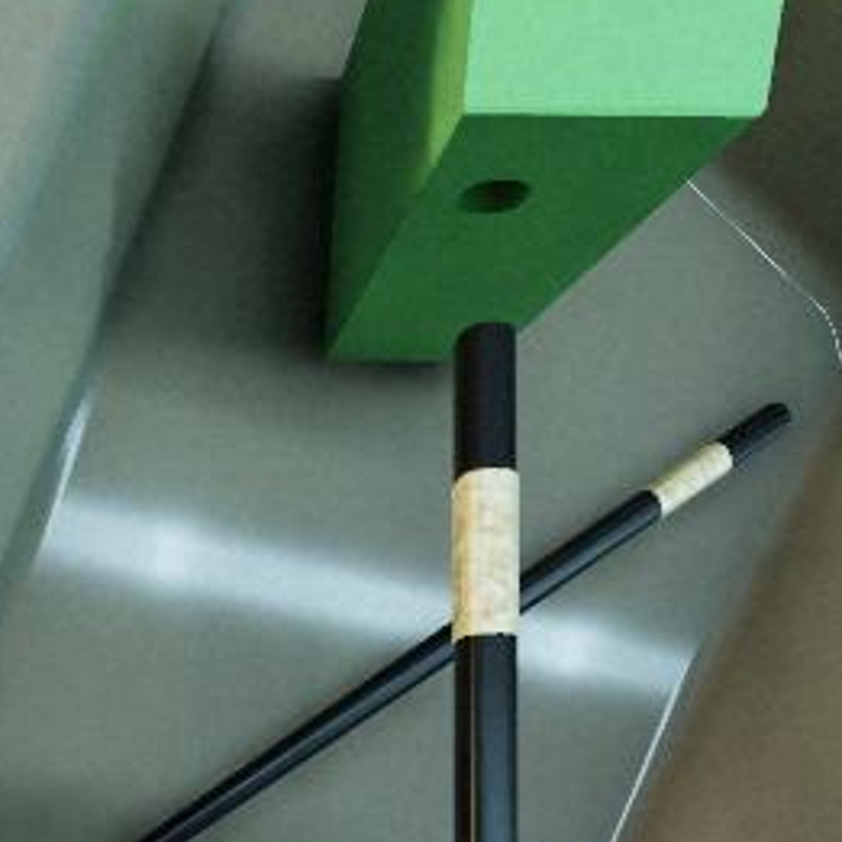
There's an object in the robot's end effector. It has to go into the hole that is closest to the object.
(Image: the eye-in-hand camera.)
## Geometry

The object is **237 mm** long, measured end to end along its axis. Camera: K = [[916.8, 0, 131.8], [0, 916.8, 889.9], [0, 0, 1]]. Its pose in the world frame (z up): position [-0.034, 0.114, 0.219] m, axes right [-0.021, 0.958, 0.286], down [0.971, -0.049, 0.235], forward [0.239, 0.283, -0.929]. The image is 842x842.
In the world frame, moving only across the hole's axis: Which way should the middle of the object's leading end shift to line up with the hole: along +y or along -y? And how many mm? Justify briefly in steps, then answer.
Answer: Move right ≈ -0.7 mm, along [0.00, 0.82, 0.58]
Move to the far side ≈ 4.9 mm, along [0.00, 0.58, -0.82]
y: -0.7 × 0.82 + 4.9 × 0.58 = 2.3 mm
Final answer: +y, 2.3 mm
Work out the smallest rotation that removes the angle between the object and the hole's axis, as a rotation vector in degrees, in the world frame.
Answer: [0, 14, 3]
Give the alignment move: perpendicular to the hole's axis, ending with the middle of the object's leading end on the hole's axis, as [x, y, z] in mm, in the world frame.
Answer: [0.0, 2.3, -4.4]
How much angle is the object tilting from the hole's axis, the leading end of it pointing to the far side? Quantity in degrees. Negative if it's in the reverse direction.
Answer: 13
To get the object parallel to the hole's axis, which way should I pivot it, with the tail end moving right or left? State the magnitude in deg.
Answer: Left, 6°
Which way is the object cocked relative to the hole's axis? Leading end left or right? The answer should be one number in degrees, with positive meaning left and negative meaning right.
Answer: 6
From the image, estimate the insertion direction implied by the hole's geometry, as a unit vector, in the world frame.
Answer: [-1.00, 0.00, 0.00]
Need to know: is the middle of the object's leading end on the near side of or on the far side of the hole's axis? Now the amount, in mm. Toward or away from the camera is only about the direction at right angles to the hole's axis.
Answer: Near side, 4.9 mm
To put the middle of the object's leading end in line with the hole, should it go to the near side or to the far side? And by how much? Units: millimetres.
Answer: Far side, 4.9 mm
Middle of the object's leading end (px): [484, 334]
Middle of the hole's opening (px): [492, 197]
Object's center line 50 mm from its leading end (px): [485, 723]
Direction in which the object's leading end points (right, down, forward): [0.00, -1.00, 0.00]
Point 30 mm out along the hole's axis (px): [467, 449]
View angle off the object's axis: 61°
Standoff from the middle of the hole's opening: 17.4 mm
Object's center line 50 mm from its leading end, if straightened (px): [444, 728]
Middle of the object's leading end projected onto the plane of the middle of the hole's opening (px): [500, 178]
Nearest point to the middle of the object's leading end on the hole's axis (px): [477, 347]
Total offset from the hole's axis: 5.0 mm
